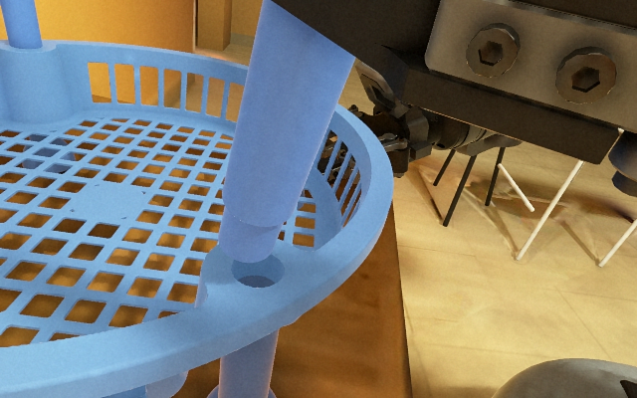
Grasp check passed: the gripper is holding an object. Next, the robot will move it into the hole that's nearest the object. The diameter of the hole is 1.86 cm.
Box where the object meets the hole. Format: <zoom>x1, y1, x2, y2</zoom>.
<zoom>60, 20, 400, 360</zoom>
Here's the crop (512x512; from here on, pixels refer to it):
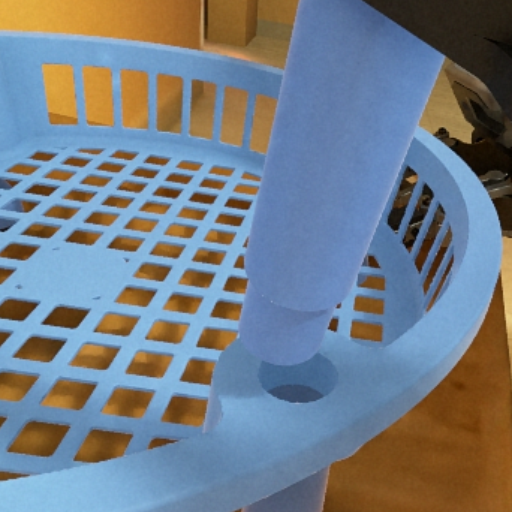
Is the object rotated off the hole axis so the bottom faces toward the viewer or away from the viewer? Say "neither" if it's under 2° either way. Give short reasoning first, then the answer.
If it were straight, the object would be seen about 52° from end-on
It's seen about 39° from end-on
Its top leans 52 - 39 = 13° toward the viewer, so its bottom points away from the viewer
Answer: Away
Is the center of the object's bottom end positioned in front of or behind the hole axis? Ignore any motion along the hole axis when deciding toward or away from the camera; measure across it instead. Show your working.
Bottom at x=280, y=333, hole at x=298, y=374
Gap along the axis ≈ 16.6 mm
Pushed straight in, it lands at x=275, y=390
Its miss has a component of 18.4 px toward the viewer
Scale that way ≈ 2.99 px/mm
Offset = 18.4 / 2.99 = 6.2 mm
Answer: In front
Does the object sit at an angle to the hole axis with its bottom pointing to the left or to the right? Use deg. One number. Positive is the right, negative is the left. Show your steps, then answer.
Bottom at x=280, y=333
50 mm back along its center line: x=339, y=140
If it were straight, that would be at x=301, y=102
The difference has a component of 41.0 px to the right
At about 6.16 px/mm, that's 41.0 / 6.16 = 6.7 mm
Its top leans asin(6.7 / 50) = 8° that way, so its bottom points to the left
Answer: -8
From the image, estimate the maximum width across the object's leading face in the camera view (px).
85 px
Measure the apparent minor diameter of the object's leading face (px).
66 px
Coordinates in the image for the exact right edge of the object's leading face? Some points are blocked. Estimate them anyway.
x=321, y=340
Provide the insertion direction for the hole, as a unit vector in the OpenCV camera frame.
[-0.17, 0.84, 0.52]
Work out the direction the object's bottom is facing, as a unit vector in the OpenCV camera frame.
[-0.31, 0.68, 0.67]
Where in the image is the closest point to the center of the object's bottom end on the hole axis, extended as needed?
x=304, y=318
